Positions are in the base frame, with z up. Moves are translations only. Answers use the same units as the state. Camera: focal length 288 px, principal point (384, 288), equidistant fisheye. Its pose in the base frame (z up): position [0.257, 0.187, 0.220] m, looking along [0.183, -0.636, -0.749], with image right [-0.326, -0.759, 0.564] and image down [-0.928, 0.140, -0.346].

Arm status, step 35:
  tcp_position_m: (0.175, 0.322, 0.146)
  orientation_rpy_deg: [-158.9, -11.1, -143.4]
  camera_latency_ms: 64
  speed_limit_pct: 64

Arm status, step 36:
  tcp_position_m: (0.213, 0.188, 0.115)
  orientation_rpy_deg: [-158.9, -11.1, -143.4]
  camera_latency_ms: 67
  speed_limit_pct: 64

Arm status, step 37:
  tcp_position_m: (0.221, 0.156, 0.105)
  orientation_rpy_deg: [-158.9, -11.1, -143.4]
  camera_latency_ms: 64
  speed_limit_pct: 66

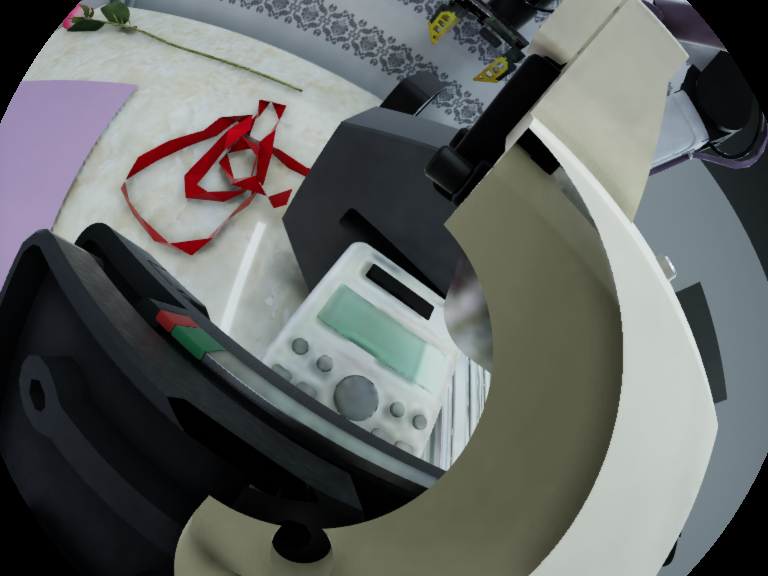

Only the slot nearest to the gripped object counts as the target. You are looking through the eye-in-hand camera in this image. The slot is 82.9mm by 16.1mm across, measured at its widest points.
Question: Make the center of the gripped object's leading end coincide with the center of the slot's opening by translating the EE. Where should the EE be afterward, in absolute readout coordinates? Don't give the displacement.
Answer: (0.231, 0.162, 0.107)
